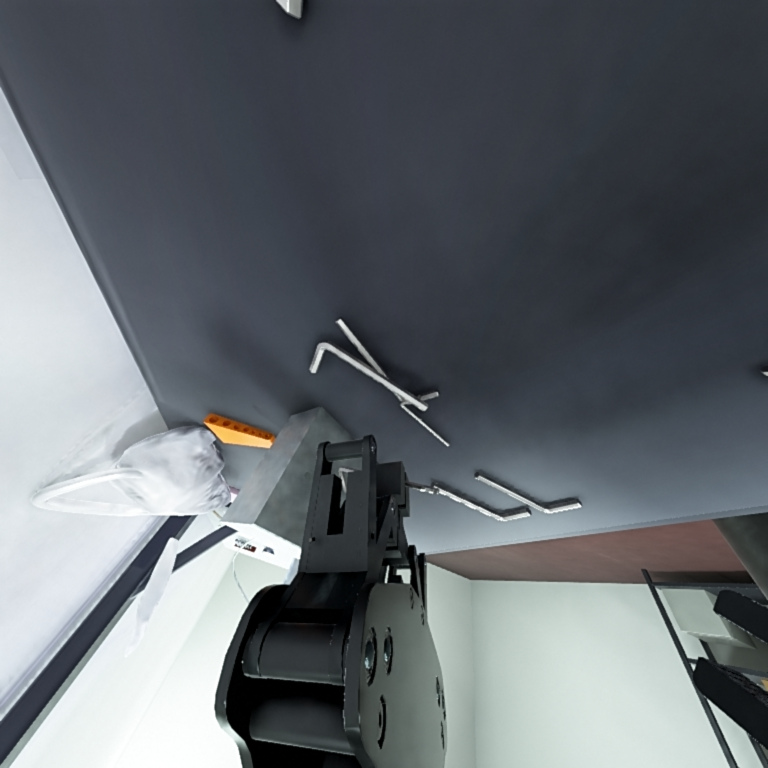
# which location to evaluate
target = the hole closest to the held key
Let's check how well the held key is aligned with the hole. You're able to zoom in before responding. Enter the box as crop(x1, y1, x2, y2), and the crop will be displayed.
crop(260, 360, 470, 570)
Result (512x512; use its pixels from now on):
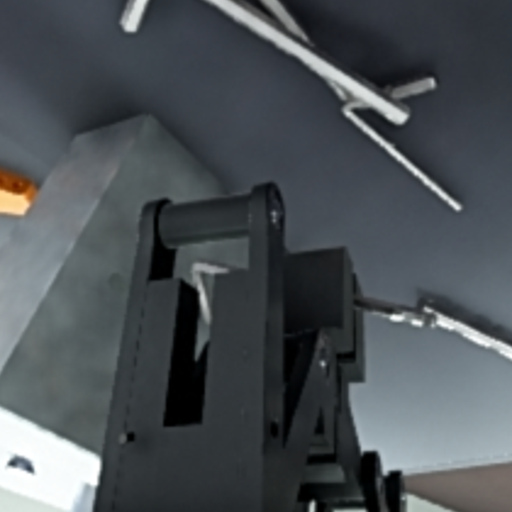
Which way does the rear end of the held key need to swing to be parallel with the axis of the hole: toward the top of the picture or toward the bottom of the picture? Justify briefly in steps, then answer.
Leading end at [198, 290]
50 mm back along its center line: [410, 347]
If it were straight, that would be at [395, 276]
The difference has a component of 73.9 px toward the bottom of the picture
At about 6.0 px/mm, that's 73.9 / 6.0 = 12.3 mm
Its rear end leans asin(12.3 / 50) = 14° that way, so its leading end points toward the top of the picture
So: Up
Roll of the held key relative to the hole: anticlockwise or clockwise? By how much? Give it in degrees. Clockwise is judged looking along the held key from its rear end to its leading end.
Clockwise, 23°
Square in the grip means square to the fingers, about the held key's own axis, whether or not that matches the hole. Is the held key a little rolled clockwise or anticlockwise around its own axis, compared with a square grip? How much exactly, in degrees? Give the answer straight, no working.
Clockwise, 16°
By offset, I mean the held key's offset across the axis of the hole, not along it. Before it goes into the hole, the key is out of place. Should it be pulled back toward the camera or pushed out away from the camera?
Pushed out
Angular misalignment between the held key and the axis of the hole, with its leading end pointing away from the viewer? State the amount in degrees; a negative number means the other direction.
-8
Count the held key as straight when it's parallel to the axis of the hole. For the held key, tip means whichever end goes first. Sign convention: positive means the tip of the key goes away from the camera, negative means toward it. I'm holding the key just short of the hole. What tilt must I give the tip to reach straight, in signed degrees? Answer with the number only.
8
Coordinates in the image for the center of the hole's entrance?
[135, 296]
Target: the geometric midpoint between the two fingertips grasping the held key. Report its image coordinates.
[311, 263]
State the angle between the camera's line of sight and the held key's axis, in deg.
54°
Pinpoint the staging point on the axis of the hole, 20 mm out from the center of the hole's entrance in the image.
[191, 292]
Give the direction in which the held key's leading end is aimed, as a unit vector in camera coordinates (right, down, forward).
[-0.87, -0.01, 0.49]
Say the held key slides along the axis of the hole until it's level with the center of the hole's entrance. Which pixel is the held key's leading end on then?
[126, 295]
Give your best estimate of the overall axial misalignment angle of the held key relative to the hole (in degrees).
16°
